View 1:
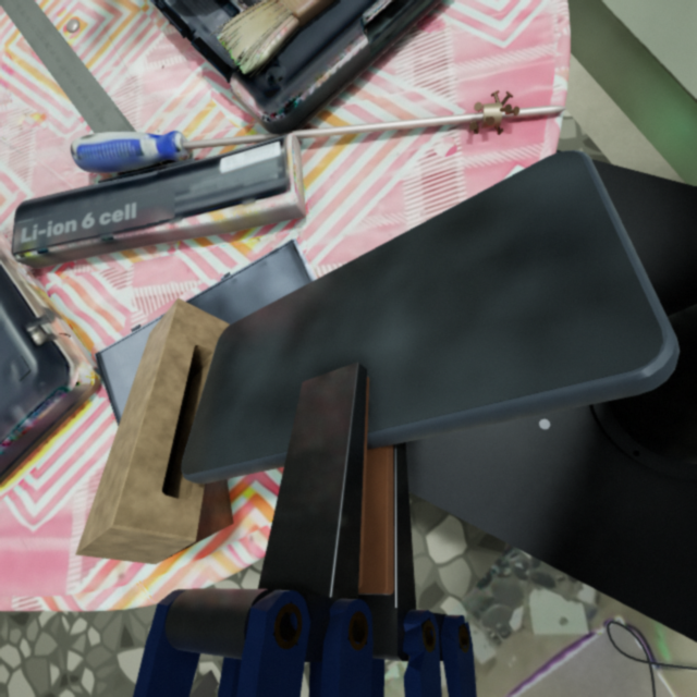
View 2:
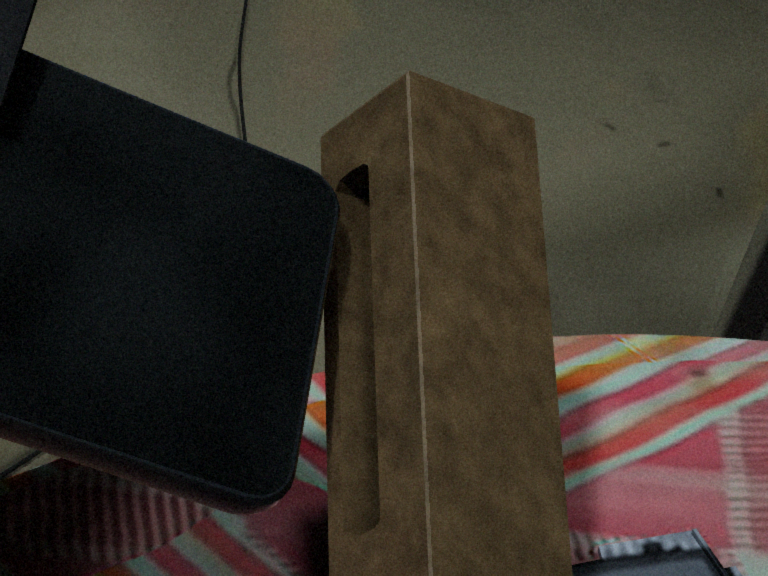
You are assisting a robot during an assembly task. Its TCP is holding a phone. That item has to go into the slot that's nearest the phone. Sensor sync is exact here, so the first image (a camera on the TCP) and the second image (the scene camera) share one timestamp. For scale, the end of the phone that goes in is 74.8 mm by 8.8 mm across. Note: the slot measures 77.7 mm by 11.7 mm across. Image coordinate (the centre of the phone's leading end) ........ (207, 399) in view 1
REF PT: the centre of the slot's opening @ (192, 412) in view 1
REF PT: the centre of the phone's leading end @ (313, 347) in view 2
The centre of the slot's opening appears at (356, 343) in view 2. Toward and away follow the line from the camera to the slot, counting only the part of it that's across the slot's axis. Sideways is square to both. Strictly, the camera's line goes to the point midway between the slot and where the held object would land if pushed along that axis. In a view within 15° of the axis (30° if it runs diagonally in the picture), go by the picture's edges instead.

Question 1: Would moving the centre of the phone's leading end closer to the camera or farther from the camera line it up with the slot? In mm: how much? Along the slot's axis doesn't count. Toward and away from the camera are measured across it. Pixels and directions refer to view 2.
Closer, 0.2 mm

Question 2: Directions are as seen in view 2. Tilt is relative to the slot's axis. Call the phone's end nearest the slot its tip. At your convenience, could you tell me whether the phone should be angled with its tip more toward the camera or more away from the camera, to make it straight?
Away

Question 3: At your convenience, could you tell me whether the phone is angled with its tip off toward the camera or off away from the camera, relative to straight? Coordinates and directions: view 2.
Toward

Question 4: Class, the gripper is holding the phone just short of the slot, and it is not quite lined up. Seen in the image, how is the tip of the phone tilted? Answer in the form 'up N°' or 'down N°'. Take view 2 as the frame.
down 6°

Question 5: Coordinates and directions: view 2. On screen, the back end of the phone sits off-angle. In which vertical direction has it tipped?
Up

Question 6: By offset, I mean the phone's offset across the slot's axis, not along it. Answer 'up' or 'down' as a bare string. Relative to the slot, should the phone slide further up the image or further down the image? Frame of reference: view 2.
up

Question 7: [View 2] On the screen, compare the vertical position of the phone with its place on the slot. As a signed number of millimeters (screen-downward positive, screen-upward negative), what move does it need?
-2.8 mm
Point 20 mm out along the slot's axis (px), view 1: (216, 391)
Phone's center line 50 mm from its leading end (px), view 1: (287, 368)
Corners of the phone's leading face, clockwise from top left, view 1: (217, 334), (231, 343), (194, 477), (176, 471)
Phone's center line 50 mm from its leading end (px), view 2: (70, 257)
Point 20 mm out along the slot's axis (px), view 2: (271, 321)
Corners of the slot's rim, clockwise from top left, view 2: (335, 182), (368, 159), (380, 527), (343, 542)
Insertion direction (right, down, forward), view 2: [0.80, 0.23, 0.55]
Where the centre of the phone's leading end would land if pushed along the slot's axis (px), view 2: (352, 357)
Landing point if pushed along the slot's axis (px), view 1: (196, 409)

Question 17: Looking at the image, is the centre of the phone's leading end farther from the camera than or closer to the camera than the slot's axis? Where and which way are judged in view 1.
Farther

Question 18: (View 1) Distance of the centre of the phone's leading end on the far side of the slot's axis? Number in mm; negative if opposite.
2.8
